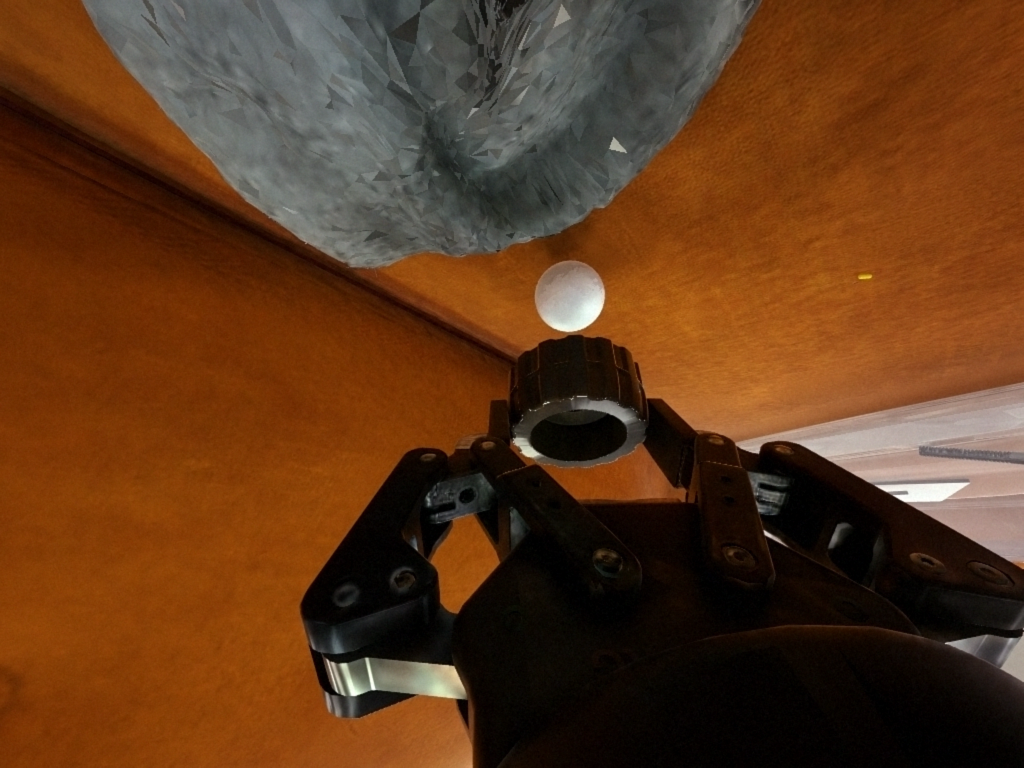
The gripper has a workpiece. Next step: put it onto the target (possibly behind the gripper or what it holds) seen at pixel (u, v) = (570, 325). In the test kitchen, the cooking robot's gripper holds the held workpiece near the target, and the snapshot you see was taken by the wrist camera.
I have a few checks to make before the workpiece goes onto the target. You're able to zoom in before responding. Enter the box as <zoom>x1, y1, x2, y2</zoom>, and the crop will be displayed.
<zoom>460, 290, 680, 510</zoom>
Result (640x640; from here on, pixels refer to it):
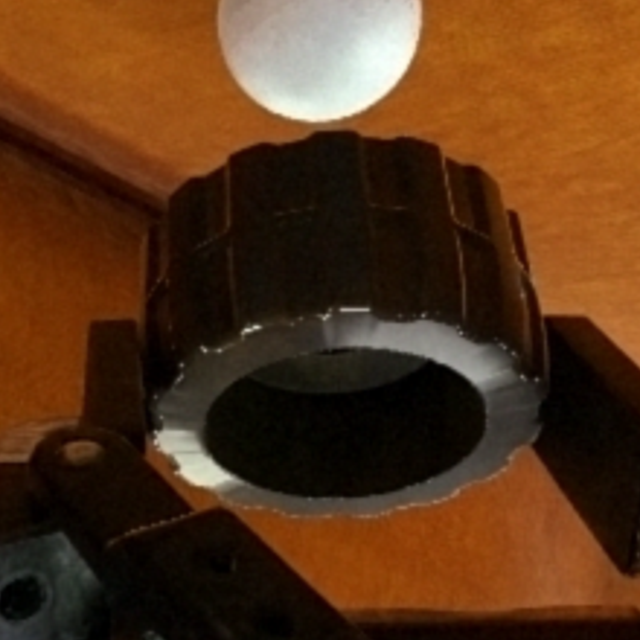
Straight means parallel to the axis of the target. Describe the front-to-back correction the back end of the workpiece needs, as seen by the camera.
Leaning away from the camera
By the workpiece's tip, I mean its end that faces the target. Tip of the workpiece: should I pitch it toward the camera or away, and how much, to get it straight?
Toward, 14.5°
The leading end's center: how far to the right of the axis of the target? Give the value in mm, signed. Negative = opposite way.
-1
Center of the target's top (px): (322, 102)
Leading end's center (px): (326, 264)
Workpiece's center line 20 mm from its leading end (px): (336, 365)
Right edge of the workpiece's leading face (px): (521, 249)
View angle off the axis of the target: 55.9°
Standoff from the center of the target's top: 34 mm
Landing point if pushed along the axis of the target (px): (318, 94)
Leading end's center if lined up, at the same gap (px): (330, 271)
